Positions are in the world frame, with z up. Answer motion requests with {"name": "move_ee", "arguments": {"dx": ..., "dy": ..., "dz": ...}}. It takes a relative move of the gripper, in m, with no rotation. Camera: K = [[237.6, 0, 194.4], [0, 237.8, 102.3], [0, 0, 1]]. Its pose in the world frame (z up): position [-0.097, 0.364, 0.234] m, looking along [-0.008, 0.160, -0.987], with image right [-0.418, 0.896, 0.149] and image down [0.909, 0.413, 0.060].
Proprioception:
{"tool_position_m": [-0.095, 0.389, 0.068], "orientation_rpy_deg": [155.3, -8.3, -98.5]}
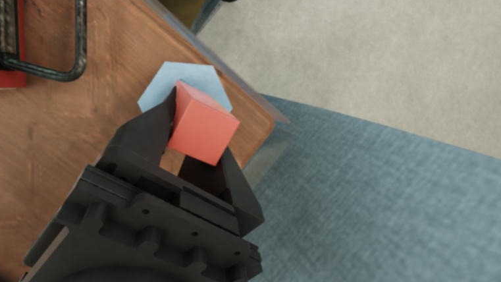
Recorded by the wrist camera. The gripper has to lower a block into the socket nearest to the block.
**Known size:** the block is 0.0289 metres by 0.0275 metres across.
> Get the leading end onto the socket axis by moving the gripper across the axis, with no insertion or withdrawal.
{"name": "move_ee", "arguments": {"dx": 0.001, "dy": 0.002, "dz": 0.000}}
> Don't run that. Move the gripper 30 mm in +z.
{"name": "move_ee", "arguments": {"dx": 0.000, "dy": 0.000, "dz": 0.030}}
